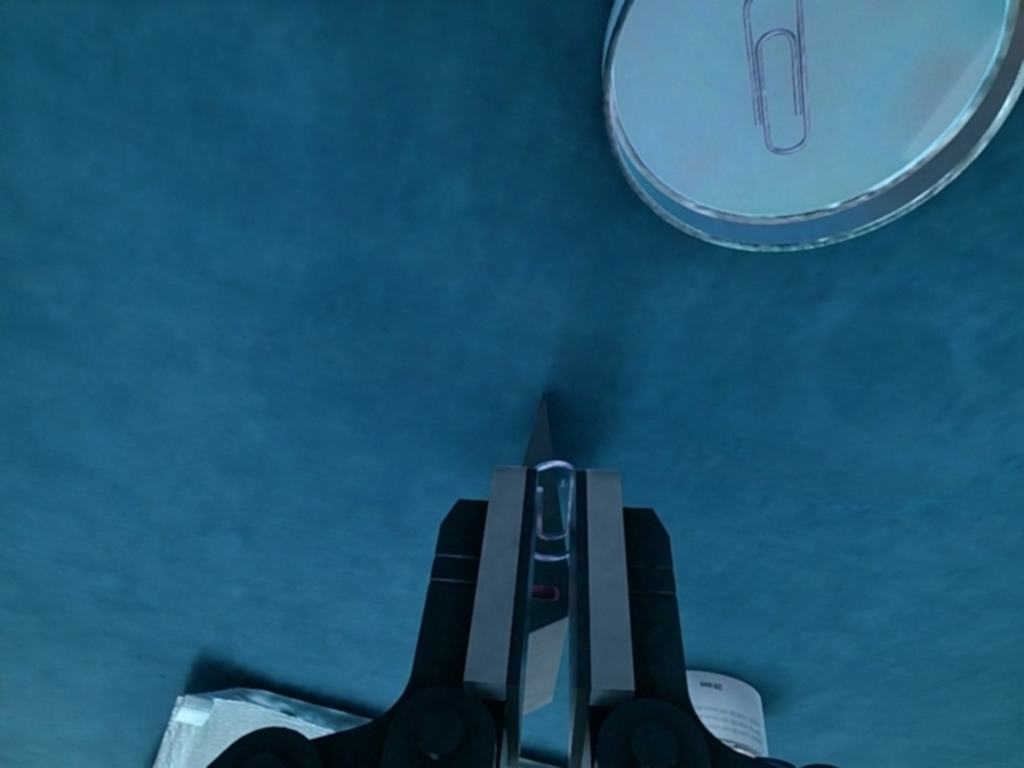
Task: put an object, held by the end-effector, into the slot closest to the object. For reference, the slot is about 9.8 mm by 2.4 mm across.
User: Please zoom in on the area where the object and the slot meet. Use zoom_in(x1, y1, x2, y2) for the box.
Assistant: zoom_in(450, 450, 630, 630)
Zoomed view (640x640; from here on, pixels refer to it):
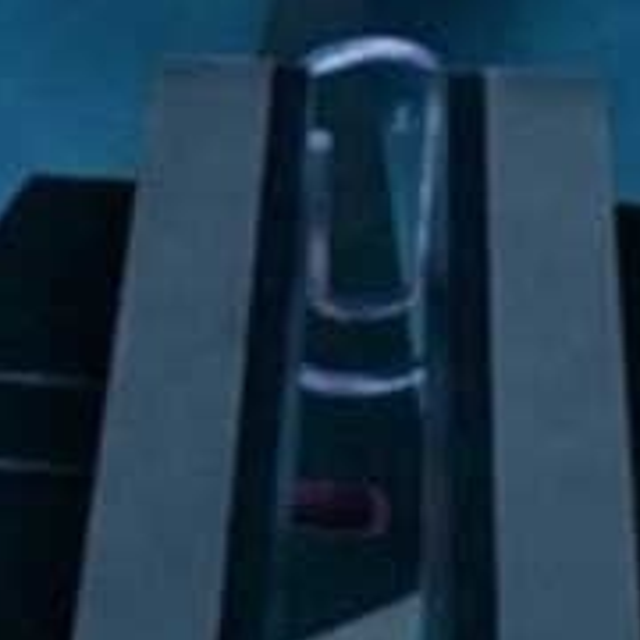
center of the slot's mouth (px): (283,503)
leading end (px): (362,389)
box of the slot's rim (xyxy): [188, 474, 377, 533]
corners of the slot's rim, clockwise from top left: (192,474), (377,491), (375,533), (188,516)
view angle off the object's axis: 30°
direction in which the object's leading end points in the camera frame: [0.01, 0.68, 0.73]
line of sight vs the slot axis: 28°
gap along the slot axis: 11.1 mm
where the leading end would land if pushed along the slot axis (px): (346,497)
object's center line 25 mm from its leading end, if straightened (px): (406,94)
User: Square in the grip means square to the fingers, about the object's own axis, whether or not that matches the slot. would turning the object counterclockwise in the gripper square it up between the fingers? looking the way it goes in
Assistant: no
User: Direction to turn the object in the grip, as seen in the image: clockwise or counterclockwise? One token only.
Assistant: clockwise
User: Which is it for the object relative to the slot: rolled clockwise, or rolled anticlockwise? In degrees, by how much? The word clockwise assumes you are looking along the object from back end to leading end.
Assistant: anticlockwise, 9°
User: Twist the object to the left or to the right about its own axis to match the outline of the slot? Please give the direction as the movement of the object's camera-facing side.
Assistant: left
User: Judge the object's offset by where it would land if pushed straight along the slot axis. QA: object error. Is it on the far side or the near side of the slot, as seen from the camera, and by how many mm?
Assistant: Far side, 0.9 mm
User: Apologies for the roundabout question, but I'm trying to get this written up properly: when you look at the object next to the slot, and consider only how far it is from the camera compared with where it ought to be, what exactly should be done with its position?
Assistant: Move it closer to the camera
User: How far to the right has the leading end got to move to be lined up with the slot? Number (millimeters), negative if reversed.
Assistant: -3.2
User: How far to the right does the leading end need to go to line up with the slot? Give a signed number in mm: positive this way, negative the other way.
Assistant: -3.2
